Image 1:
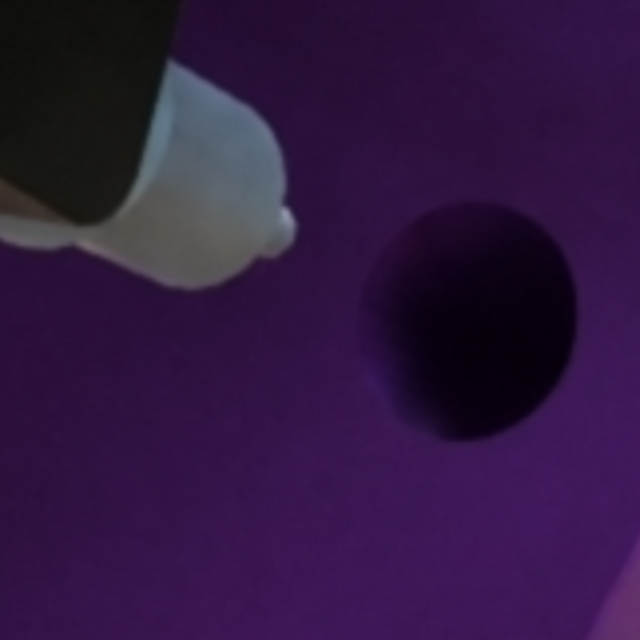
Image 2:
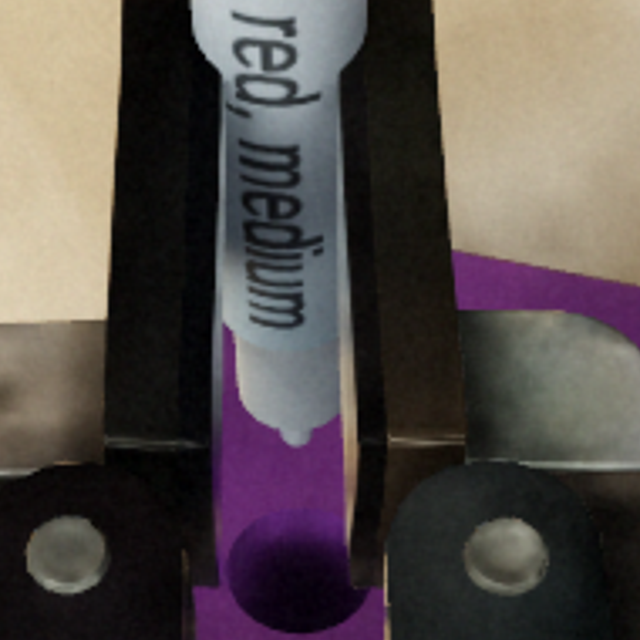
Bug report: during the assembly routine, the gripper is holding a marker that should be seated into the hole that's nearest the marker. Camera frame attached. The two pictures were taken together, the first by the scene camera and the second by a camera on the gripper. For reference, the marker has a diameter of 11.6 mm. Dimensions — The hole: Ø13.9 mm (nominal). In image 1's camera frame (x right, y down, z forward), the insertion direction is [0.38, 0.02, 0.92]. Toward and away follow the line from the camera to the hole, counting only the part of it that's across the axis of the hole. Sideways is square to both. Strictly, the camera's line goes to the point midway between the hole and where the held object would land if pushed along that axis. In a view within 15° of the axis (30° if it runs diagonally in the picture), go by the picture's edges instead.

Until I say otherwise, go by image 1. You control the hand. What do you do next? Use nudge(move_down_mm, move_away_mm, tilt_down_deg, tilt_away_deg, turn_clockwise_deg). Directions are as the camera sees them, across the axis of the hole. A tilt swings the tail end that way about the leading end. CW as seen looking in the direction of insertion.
nudge(-0.1, 0.1, 1, 0, 0)
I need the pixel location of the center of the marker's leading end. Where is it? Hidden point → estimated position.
(280, 235)
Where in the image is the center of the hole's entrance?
(465, 321)
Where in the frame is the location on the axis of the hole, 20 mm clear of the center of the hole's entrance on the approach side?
(311, 248)
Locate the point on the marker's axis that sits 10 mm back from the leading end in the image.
(187, 186)
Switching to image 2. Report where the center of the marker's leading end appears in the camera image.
(297, 438)
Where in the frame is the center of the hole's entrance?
(300, 569)
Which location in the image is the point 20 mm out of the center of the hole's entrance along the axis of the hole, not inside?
(298, 461)
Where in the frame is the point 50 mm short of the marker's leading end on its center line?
(283, 52)
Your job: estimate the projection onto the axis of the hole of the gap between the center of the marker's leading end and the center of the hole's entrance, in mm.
23.7 mm
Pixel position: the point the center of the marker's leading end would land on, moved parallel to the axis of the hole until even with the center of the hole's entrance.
(299, 568)
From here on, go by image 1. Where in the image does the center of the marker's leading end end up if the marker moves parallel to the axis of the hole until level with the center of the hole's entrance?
(466, 323)
